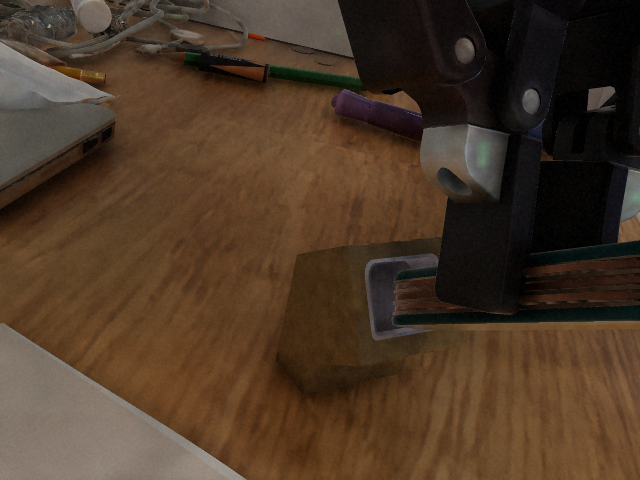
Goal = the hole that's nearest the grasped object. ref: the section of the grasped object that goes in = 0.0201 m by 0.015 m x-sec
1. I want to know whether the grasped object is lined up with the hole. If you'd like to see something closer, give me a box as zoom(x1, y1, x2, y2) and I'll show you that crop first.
zoom(290, 120, 640, 470)
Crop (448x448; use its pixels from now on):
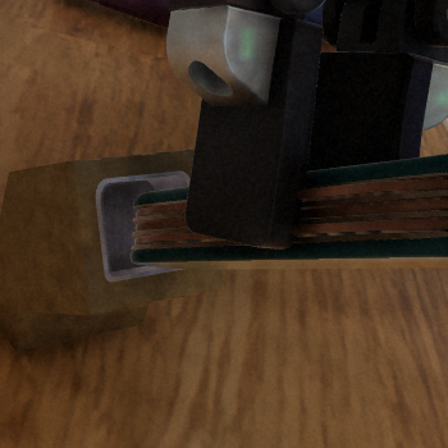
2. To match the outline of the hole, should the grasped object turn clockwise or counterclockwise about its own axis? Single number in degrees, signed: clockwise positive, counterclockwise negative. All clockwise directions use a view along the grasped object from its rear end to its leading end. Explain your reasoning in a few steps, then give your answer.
Across its leading end, its midline runs from (149, 266) to (152, 200)
Matched to the hole, that would run from (154, 266) to (146, 199)
So it's rolled about 12° clockwise
=> -12
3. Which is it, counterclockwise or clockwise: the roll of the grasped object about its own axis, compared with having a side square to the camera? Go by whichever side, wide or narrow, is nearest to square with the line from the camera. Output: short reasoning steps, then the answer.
Across its leading end, its midline runs from (149, 266) to (152, 200)
Square to the camera, that would run from (153, 266) to (148, 199)
So it's rolled about 8° clockwise
=> clockwise
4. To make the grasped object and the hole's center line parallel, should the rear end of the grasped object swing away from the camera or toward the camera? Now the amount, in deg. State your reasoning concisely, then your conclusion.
If it were straight, the grasped object would be seen about 38° from end-on
It's seen about 37° from end-on
Its rear end leans 38 - 37 = 1° toward the camera, so its leading end points away from the camera
=> away, 1°
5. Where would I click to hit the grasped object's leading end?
(150, 233)
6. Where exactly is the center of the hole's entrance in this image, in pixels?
(150, 224)
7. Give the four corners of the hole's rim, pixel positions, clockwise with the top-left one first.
(98, 184), (187, 174), (198, 262), (109, 277)
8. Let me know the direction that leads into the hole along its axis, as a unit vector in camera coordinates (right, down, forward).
[-0.53, 0.11, 0.84]
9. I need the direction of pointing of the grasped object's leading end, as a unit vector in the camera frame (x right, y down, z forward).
[-0.50, 0.11, 0.86]
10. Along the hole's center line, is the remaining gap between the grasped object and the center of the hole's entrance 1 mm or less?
yes
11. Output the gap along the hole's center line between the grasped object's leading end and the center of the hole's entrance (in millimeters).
0.7 mm
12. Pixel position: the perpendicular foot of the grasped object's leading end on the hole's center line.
(152, 224)
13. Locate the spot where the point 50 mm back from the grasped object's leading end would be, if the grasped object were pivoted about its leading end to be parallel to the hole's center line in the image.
(328, 222)
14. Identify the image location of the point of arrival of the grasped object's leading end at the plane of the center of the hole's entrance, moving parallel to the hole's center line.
(148, 233)
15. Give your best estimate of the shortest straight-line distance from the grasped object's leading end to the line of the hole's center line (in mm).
2.0 mm
